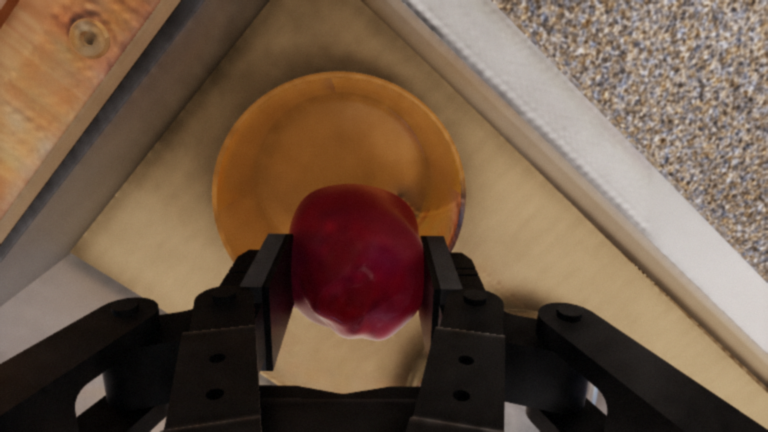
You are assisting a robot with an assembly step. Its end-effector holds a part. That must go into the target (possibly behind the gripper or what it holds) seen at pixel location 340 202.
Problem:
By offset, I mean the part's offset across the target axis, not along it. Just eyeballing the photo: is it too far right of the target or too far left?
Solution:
It's too far right.
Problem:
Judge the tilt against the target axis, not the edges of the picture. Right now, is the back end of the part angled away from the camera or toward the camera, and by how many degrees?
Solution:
Away from the camera, 5 degrees
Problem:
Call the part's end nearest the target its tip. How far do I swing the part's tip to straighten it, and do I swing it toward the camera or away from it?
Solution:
5°, away from the camera
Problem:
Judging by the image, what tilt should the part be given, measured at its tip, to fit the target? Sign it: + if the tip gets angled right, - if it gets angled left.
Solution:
5°
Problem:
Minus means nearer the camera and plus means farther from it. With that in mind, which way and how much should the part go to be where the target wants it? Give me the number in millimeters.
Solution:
-11.1 mm
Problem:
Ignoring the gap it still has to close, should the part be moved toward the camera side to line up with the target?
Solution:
Yes
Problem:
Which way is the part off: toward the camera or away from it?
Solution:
Away from the camera, 11.1 mm.
